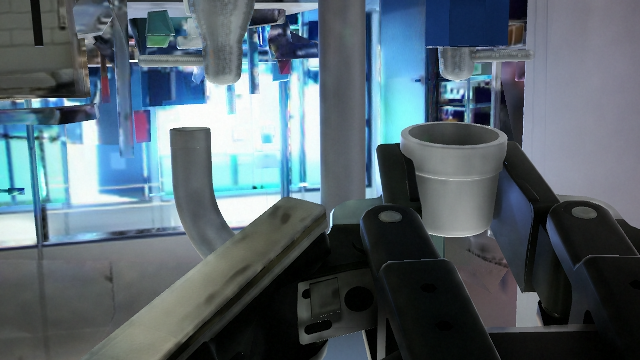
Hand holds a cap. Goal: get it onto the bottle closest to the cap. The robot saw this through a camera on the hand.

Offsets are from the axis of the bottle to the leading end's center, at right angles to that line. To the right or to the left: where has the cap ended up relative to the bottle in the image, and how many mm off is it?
To the left, 2.5 mm
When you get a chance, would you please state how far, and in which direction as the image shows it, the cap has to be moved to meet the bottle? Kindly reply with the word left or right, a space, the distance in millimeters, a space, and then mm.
right 2.5 mm
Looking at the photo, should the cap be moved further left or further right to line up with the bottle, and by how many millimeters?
Further right, 2.5 mm
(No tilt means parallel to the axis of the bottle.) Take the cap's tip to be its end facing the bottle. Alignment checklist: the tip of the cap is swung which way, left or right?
right
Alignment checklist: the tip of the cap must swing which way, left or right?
left
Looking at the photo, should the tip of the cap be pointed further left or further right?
It should be pointed further left.
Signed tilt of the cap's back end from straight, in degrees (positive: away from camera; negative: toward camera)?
+8.7°
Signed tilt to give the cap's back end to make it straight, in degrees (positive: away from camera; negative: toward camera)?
-8.7°
